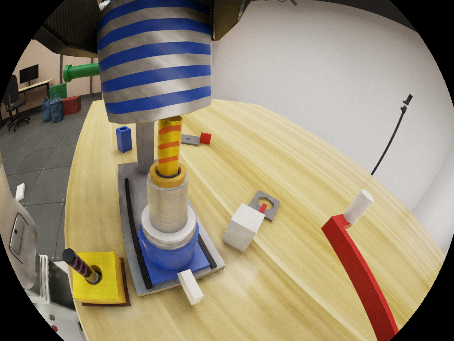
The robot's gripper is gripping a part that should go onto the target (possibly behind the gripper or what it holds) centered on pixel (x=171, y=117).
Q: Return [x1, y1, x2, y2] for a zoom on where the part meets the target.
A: [50, 10, 200, 160]
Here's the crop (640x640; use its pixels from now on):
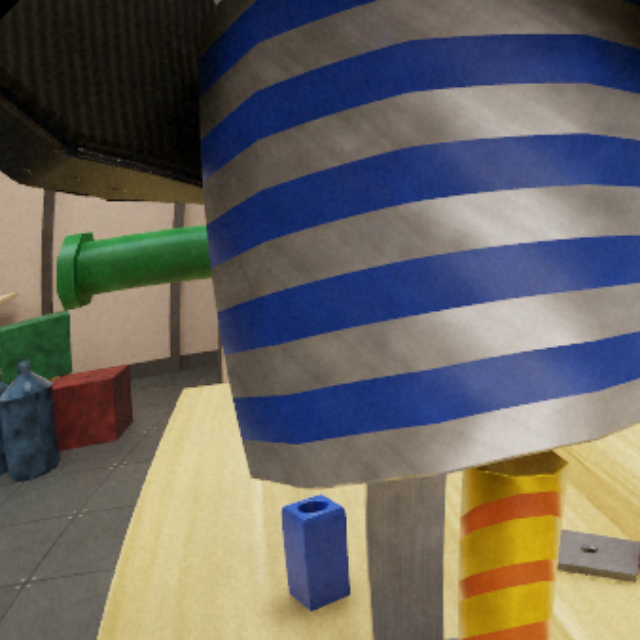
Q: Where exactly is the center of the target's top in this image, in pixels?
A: (516, 458)
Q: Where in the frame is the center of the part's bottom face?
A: (470, 408)
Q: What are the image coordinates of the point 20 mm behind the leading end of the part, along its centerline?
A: (451, 219)
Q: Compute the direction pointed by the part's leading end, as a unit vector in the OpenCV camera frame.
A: [-0.01, 0.81, 0.59]
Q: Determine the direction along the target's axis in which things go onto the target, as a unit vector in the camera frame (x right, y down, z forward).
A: [-0.23, 0.80, 0.55]
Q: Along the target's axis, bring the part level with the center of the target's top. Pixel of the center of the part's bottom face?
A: (465, 467)
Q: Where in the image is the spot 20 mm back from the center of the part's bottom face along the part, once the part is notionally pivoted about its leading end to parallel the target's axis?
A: (494, 217)
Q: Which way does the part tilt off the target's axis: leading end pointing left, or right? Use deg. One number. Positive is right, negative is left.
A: 12
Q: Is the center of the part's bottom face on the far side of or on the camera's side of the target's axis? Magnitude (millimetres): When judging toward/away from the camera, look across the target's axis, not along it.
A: 3.9 mm to the camera's side
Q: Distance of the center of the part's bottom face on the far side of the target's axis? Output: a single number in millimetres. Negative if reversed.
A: -3.9
